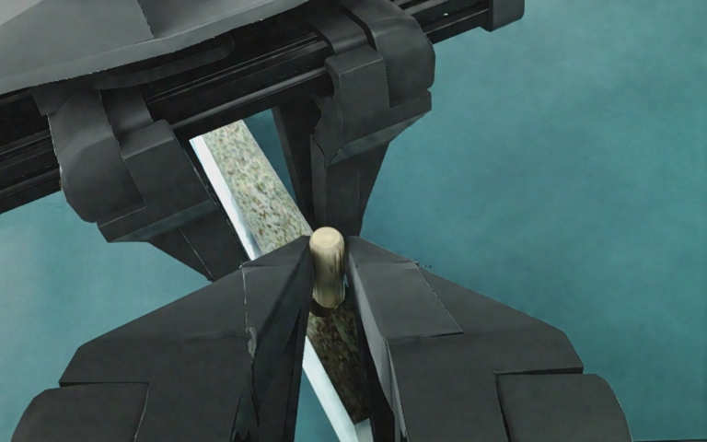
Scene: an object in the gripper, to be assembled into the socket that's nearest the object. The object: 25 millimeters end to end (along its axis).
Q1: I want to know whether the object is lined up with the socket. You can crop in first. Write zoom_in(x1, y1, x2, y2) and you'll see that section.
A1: zoom_in(260, 230, 390, 360)
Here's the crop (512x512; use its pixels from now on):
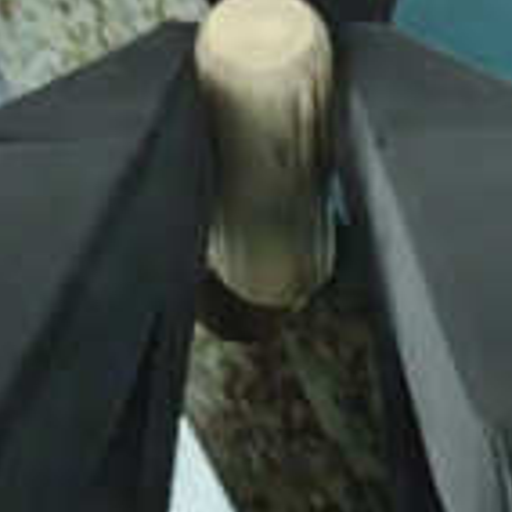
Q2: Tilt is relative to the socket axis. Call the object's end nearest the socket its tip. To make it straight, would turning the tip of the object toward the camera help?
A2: Yes
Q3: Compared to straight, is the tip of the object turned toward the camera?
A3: No
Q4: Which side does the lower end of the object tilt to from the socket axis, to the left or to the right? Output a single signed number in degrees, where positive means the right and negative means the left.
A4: -7
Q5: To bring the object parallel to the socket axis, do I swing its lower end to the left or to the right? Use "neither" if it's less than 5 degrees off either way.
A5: Right
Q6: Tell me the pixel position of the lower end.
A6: [274, 269]
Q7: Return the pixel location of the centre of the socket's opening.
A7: [253, 291]
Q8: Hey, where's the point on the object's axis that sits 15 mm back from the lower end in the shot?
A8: [267, 126]
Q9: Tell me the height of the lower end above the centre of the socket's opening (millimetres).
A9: 1.4
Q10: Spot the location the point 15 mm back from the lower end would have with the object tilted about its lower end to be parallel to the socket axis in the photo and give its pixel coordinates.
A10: [232, 113]
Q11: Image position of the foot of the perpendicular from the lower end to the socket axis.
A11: [249, 277]
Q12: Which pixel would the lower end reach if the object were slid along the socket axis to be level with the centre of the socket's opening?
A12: [277, 282]
